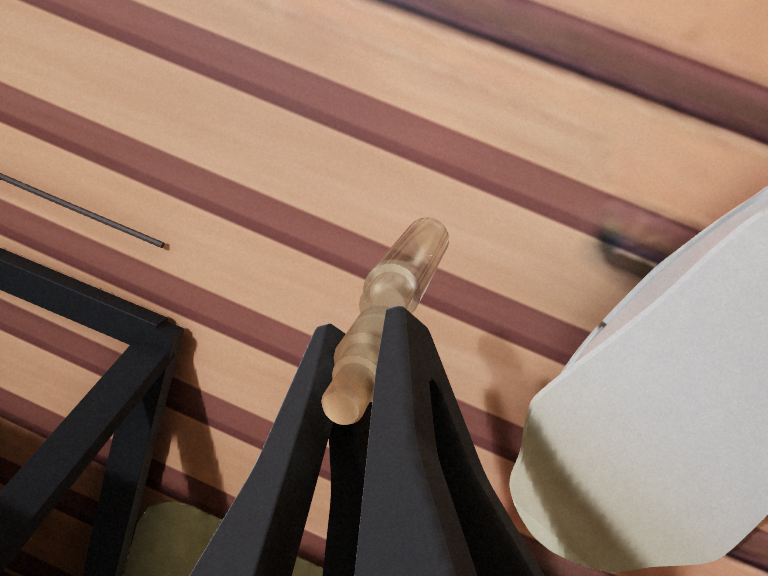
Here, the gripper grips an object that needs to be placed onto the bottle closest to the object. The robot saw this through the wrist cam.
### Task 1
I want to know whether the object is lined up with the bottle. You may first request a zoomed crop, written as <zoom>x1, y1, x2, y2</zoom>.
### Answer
<zoom>260, 250, 460, 450</zoom>
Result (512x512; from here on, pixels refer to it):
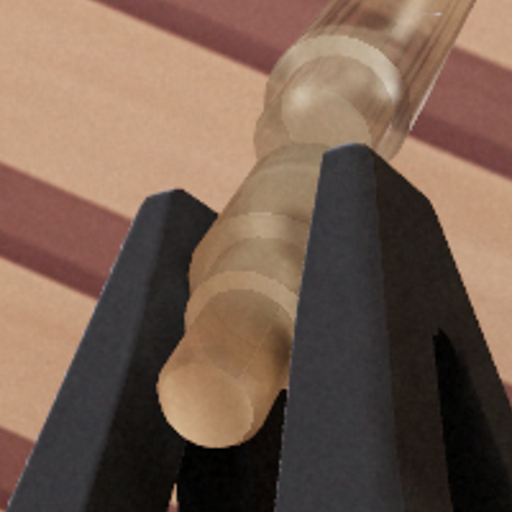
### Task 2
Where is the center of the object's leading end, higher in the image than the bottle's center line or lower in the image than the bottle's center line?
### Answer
lower
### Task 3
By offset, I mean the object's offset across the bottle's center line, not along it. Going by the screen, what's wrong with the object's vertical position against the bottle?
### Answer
It's low
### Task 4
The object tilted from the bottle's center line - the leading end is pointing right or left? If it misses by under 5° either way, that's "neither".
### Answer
neither
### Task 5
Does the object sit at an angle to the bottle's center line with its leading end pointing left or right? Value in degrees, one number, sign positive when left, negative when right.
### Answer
-3
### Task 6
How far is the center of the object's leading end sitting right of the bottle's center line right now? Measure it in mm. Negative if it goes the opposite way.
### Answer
1.3
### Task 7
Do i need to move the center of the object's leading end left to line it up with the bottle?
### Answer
yes
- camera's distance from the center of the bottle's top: 14.4 cm
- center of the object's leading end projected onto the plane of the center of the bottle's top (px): (327, 201)
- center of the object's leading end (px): (317, 217)
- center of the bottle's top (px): (312, 145)
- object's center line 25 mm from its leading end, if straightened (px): (241, 345)
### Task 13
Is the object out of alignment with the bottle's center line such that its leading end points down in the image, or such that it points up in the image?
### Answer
up
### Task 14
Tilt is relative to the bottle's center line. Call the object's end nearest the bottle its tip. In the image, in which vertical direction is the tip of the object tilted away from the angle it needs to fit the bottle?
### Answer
Up
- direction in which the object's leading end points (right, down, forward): [0.27, -0.39, 0.88]
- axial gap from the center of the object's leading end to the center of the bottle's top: 4.0 mm
